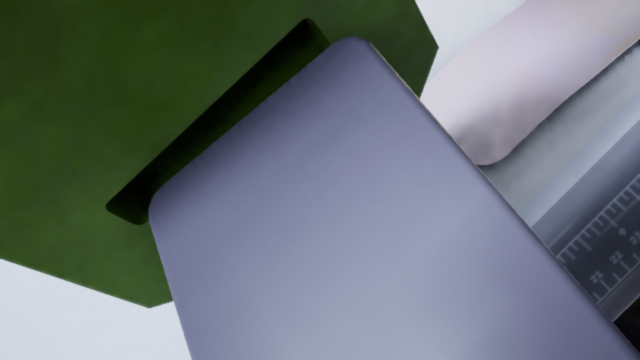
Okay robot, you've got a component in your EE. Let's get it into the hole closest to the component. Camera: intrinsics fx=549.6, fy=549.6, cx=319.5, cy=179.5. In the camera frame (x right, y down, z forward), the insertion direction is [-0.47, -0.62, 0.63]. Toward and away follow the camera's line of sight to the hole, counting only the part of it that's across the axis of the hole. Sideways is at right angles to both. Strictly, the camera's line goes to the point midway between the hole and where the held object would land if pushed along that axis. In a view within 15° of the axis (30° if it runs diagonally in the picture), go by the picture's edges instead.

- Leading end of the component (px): [254, 125]
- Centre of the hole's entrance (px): [219, 127]
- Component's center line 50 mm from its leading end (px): [327, 260]
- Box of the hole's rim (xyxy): [101, 14, 334, 227]
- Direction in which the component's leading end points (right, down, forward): [-0.41, -0.69, 0.60]
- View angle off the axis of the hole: 41°
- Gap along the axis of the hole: 7.4 mm
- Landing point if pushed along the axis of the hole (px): [244, 111]
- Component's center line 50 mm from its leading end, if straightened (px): [340, 246]
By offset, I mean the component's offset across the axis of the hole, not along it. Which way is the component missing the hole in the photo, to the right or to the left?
It's missing it to the right.
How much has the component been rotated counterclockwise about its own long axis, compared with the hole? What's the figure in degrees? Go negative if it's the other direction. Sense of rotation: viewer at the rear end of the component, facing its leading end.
1
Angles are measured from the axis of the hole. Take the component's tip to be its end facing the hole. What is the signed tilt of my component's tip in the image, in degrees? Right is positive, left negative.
5°
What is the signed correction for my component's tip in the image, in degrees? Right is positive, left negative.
-5°
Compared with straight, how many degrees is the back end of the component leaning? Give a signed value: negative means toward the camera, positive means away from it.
+3°
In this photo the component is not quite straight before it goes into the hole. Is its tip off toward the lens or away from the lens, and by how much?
Toward the lens, 3°
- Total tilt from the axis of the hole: 6°
